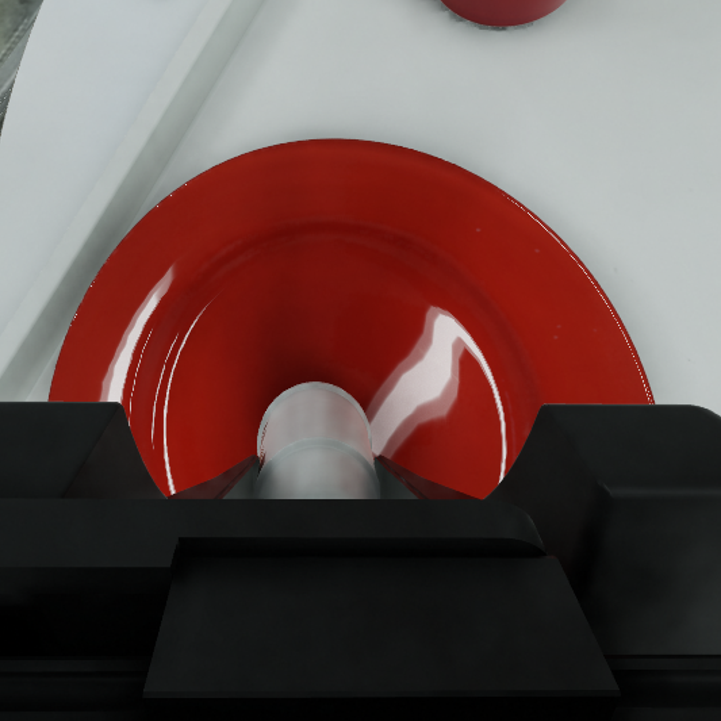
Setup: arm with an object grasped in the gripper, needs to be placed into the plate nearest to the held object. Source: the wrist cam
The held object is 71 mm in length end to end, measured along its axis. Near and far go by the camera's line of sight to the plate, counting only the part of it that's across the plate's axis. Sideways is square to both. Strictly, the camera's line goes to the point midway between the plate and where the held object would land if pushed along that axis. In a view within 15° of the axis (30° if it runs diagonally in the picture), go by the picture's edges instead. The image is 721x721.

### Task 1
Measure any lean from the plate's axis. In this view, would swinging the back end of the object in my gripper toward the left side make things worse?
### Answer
No
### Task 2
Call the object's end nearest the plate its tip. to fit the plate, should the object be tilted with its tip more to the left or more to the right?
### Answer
right
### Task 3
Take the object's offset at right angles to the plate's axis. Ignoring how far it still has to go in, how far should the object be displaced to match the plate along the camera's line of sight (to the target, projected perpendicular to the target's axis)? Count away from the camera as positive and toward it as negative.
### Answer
+4.2 mm
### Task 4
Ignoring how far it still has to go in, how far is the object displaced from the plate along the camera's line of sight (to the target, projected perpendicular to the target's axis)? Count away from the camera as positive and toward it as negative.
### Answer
-4.2 mm
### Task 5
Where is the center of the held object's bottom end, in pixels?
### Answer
(314, 440)
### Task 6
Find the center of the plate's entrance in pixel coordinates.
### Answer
(320, 449)
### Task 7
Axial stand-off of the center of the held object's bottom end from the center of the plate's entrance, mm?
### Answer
8.0 mm
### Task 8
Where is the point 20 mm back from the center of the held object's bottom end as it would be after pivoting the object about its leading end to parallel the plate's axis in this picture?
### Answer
(305, 458)
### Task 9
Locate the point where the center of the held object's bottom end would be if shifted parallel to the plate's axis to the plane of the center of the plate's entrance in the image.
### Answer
(317, 434)
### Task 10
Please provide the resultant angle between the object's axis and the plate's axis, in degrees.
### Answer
11.9
